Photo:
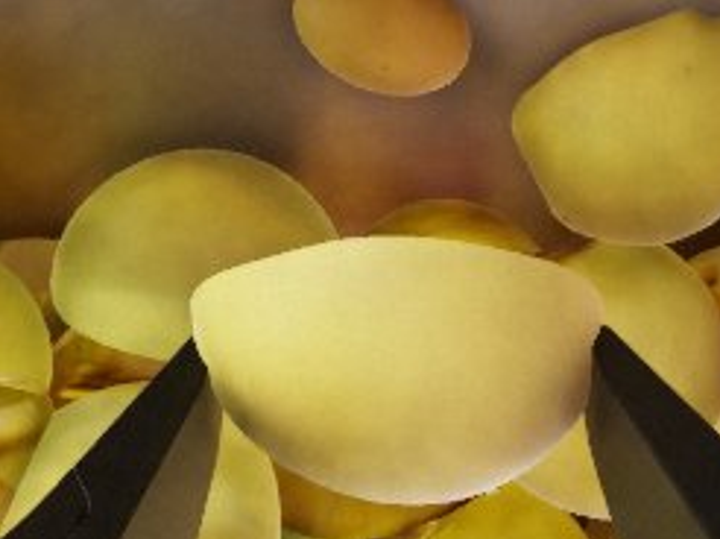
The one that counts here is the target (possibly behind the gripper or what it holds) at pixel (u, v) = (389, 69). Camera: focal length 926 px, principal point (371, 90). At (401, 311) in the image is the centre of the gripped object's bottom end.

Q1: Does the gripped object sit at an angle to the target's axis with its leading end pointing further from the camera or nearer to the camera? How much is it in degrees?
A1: nearer, 12°

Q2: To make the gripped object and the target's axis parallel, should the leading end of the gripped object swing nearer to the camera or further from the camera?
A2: further

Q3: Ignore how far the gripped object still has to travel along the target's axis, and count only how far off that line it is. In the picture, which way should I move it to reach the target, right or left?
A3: right

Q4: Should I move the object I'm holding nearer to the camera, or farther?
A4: I should move it nearer.

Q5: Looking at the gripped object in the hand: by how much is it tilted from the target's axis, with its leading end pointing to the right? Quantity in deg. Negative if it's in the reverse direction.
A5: 5
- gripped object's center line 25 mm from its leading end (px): (410, 471)
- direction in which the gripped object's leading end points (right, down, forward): [-0.04, -0.85, 0.53]
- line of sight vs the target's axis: 44°
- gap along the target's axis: 5.33 cm
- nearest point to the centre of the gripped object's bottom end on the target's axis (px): (428, 294)
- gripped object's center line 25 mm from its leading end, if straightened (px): (423, 459)
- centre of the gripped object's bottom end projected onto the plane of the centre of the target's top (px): (368, 86)
